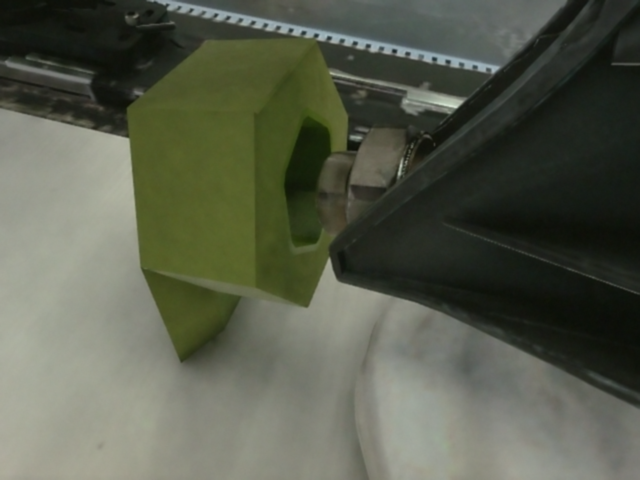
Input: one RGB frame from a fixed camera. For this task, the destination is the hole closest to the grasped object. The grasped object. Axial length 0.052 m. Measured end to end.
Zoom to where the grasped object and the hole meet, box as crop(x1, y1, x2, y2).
crop(160, 70, 450, 360)
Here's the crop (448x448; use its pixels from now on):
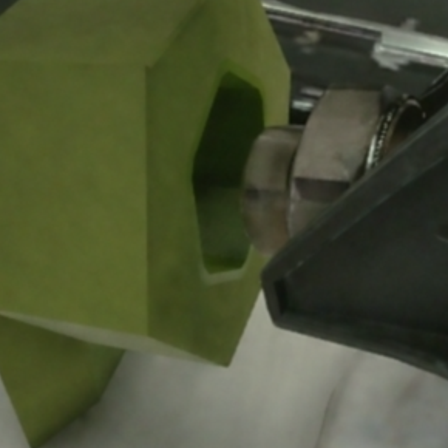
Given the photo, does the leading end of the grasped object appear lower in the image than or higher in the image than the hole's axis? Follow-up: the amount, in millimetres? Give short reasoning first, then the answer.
Leading end at (268, 188), hole at (235, 177)
Gap along the axis ≈ 8.9 mm
Pushed straight in, it lands at (228, 184)
Its miss has a component of 8.2 px down in the image
Scale that way ≈ 4.73 px/mm
Offset = 8.2 / 4.73 = 1.7 mm
So: 1.7 mm lower
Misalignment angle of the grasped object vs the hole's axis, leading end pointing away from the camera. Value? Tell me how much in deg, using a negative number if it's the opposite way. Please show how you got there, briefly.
If it were straight, the grasped object would be seen about 72° from end-on
It's seen about 64° from end-on
Its back end leans 72 - 64 = 8° toward the camera, so its leading end points away from the camera
So: 8
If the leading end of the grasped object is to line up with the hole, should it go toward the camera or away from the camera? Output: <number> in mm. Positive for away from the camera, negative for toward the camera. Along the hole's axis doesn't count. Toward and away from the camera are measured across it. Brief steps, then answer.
Leading end at (268, 188), hole at (235, 177)
Gap along the axis ≈ 8.9 mm
Pushed straight in, it lands at (228, 184)
Its miss has a component of 6.6 px toward the camera
Scale that way ≈ 1.67 px/mm
Offset = 6.6 / 1.67 = 4.0 mm
So: 4.0
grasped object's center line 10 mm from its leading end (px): (312, 193)
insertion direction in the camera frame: [-0.94, -0.12, 0.32]
